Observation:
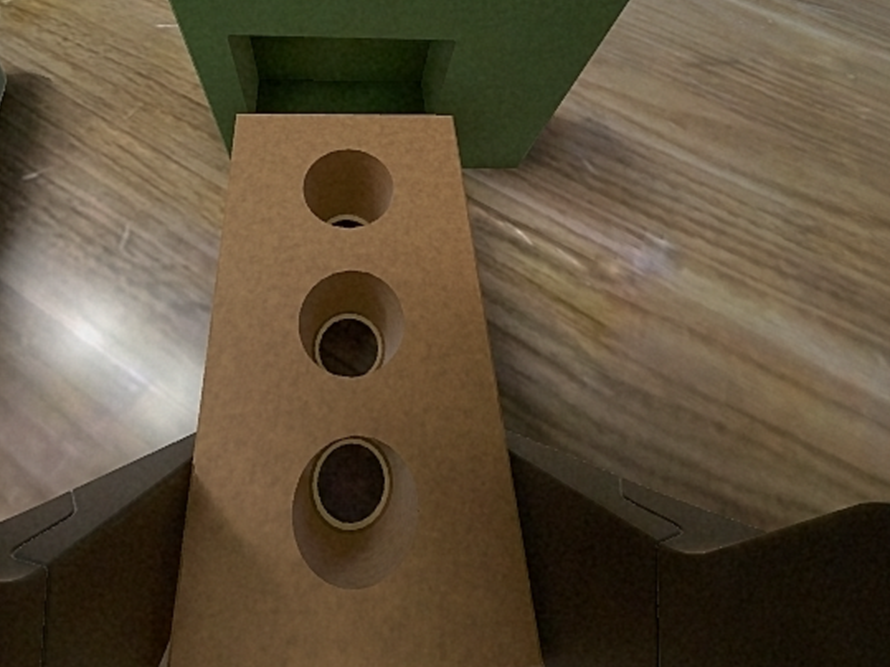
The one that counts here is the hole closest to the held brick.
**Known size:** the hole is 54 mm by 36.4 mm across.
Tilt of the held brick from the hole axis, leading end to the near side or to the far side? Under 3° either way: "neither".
neither
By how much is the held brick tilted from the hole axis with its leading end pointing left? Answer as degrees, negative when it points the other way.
-0.3
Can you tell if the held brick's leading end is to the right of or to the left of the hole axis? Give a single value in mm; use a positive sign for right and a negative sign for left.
0
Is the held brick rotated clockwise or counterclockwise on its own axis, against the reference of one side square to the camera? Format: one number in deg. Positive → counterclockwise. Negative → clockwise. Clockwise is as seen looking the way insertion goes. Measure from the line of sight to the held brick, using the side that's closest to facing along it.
-1.4
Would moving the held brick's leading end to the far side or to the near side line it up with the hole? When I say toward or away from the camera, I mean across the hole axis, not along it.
near side
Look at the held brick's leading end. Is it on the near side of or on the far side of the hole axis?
far side
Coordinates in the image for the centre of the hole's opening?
(343, 91)
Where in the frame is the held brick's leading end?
(346, 152)
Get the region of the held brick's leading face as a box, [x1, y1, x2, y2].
[236, 112, 453, 184]
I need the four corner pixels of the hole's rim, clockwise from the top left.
(226, 34), (456, 40), (428, 133), (253, 132)
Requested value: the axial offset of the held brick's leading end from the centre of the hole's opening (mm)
14
